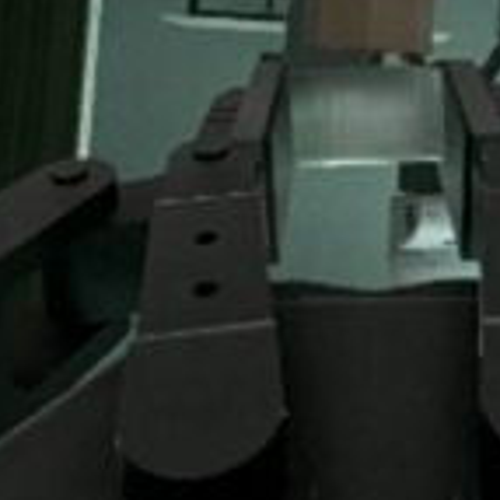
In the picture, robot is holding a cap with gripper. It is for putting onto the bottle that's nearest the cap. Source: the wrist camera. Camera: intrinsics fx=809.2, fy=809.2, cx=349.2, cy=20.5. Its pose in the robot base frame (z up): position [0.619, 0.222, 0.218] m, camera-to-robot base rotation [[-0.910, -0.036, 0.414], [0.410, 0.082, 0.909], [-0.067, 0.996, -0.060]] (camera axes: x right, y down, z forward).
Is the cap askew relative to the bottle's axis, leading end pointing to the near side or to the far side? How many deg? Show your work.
If it were straight, the cap would be seen about 90° from end-on
It's seen about 84° from end-on
Its back end leans 90 - 84 = 6° to the near side, so its leading end points to the far side
Final answer: far side, 6°
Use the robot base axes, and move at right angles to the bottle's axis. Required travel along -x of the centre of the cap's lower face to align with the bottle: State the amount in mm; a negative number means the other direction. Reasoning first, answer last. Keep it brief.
Move right ≈ -0.1 mm, along [-0.92, 0.39, 0.00]
Move to the far side ≈ -5.3 mm, along [0.39, 0.92, 0.00]
x: -0.1 × -0.92 + -5.3 × 0.39 = -2.0 mm
Final answer: 2.0
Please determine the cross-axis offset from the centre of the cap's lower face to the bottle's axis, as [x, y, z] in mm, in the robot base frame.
[-2.0, -4.9, 0.0]
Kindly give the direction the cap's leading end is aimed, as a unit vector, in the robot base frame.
[0.15, 0.06, -0.99]
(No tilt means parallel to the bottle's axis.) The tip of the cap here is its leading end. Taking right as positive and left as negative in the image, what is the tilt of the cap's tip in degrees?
-6°
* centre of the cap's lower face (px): [366, 75]
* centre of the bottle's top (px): [367, 50]
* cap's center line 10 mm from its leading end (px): [368, 128]
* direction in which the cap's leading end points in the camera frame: [-0.04, -0.98, 0.18]
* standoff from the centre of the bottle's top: 4.4 mm
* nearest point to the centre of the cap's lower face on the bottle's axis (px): [365, 75]
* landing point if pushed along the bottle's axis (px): [367, 51]
